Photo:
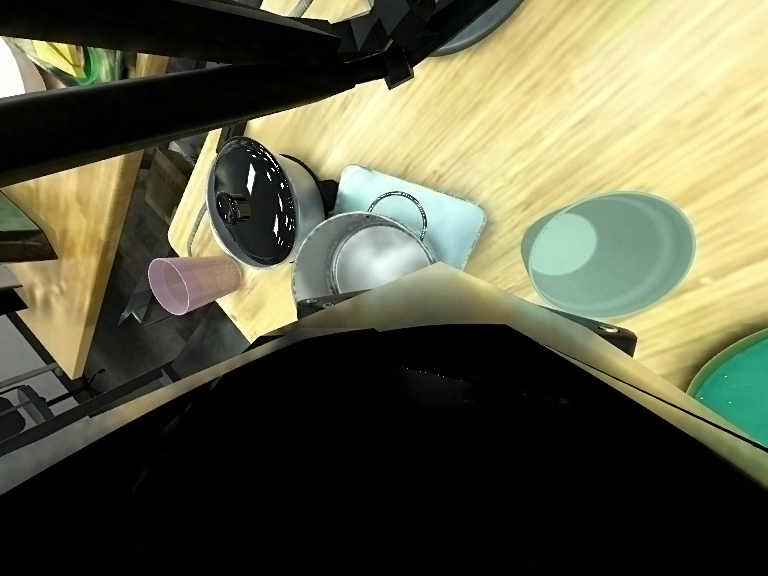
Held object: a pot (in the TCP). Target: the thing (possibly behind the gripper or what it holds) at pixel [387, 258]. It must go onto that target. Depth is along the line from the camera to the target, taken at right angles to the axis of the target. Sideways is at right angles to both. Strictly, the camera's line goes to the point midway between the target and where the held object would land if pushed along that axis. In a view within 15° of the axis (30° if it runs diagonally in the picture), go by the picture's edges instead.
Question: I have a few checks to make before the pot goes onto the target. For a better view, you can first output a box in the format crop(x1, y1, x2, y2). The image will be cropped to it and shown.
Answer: crop(240, 180, 570, 510)
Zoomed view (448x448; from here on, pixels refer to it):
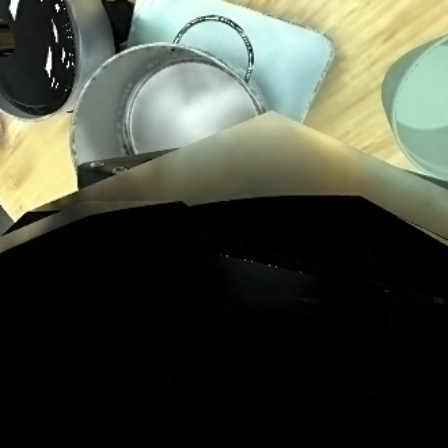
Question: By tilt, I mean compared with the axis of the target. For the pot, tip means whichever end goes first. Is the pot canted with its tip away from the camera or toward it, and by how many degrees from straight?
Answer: Tip away from the camera, 5°
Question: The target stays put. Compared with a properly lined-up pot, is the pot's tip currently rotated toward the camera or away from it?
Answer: The tip is rotated 5° away from the camera.
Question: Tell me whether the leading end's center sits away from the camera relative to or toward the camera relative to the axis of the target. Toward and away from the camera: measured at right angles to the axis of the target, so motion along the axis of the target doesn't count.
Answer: away
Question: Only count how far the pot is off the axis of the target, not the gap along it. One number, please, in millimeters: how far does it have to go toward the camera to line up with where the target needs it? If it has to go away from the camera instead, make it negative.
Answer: +6.8 mm
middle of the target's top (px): (199, 106)
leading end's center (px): (192, 132)
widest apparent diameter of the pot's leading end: 145 px
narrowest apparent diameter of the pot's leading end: 136 px
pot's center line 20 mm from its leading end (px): (184, 139)
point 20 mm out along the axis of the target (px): (190, 111)
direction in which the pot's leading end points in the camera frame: [0.25, -0.29, 0.92]
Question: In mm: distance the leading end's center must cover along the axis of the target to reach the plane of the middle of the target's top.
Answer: Hard to tell from this far: probably 1 to 26 mm. A closer look would help.
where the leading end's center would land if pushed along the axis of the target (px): (201, 125)
